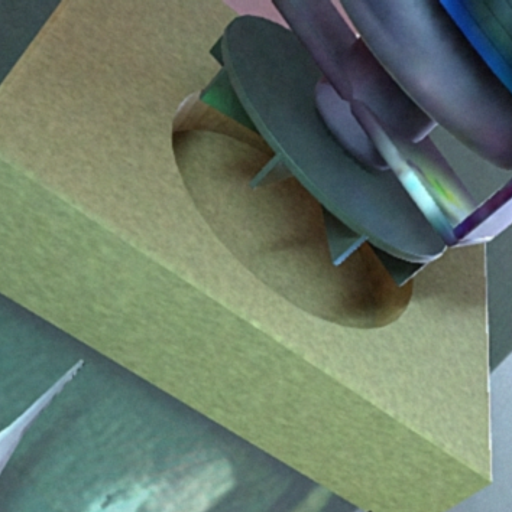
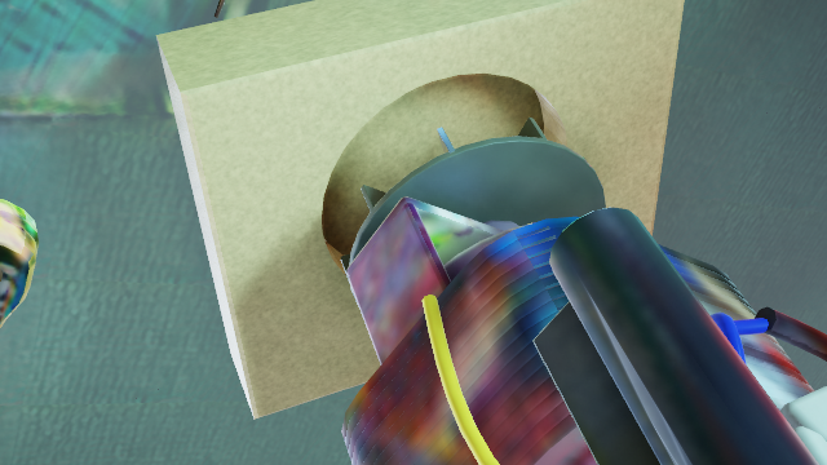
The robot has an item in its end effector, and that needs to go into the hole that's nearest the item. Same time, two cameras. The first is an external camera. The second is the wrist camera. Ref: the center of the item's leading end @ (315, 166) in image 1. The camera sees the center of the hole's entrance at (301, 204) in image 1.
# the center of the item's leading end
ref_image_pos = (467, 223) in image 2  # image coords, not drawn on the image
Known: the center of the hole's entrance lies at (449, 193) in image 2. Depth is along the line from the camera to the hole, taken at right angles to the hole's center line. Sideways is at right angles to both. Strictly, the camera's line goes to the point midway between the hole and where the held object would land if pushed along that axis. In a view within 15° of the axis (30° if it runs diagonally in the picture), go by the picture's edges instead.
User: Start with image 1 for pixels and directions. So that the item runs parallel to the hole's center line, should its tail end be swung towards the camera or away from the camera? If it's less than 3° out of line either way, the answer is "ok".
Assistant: Towards
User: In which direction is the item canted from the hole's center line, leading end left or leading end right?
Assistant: Left
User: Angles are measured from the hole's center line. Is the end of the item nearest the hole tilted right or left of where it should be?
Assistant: left
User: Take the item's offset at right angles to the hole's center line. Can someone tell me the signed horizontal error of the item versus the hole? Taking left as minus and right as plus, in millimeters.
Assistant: -3.3 mm
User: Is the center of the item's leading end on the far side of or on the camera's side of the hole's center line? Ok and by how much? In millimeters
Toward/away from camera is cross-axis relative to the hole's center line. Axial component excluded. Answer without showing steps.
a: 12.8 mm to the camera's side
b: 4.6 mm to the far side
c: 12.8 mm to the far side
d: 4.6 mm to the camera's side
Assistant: b
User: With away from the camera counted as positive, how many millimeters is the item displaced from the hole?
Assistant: 4.6 mm
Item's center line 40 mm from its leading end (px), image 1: (452, 27)
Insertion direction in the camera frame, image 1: [-0.59, 0.48, 0.66]
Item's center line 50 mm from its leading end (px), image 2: (546, 375)
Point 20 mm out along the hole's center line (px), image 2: (483, 240)
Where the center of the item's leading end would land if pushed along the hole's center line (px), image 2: (457, 208)
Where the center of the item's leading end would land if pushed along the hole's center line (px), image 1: (297, 186)
